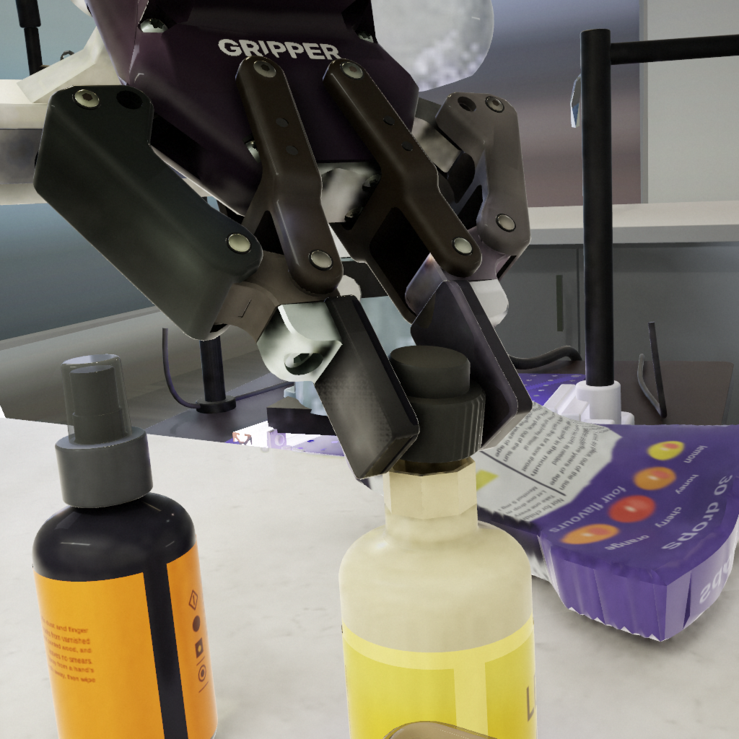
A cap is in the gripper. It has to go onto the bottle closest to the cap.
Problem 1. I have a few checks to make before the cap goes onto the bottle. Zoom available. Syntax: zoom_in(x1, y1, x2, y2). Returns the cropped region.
zoom_in(280, 340, 500, 560)
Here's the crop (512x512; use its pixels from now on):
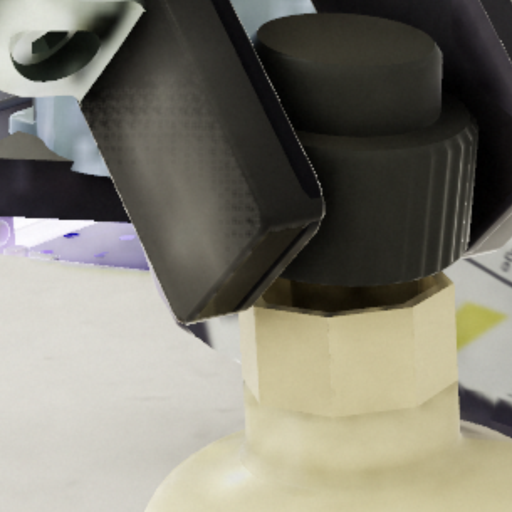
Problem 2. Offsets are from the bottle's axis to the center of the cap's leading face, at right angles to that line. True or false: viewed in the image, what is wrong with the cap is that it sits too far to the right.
False
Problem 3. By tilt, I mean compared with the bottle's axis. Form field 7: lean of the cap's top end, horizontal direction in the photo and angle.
Right, 7°
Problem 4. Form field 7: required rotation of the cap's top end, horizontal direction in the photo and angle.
Left, 7°
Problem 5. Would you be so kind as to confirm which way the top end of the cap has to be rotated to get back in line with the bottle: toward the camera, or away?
Away
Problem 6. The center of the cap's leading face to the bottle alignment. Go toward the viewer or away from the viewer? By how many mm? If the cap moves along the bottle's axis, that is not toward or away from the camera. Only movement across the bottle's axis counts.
Away, 1.5 mm
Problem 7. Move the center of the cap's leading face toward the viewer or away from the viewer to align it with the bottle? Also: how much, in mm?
Away, 1.5 mm
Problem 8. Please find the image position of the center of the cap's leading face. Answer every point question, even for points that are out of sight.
(331, 233)
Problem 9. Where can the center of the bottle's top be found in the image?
(343, 282)
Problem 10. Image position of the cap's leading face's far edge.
(331, 186)
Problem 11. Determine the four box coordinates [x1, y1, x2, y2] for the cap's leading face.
[196, 185, 468, 287]
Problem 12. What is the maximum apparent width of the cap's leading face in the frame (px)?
272 px
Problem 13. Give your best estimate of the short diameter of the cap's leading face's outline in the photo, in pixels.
101 px
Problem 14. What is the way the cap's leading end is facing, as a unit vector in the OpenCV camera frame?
[-0.05, 0.95, 0.30]
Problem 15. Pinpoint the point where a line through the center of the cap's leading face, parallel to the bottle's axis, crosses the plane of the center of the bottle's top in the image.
(334, 287)
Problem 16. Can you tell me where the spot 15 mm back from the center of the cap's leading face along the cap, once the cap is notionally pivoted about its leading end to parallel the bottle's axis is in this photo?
(324, 88)
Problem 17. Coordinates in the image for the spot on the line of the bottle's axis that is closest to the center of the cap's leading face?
(341, 229)
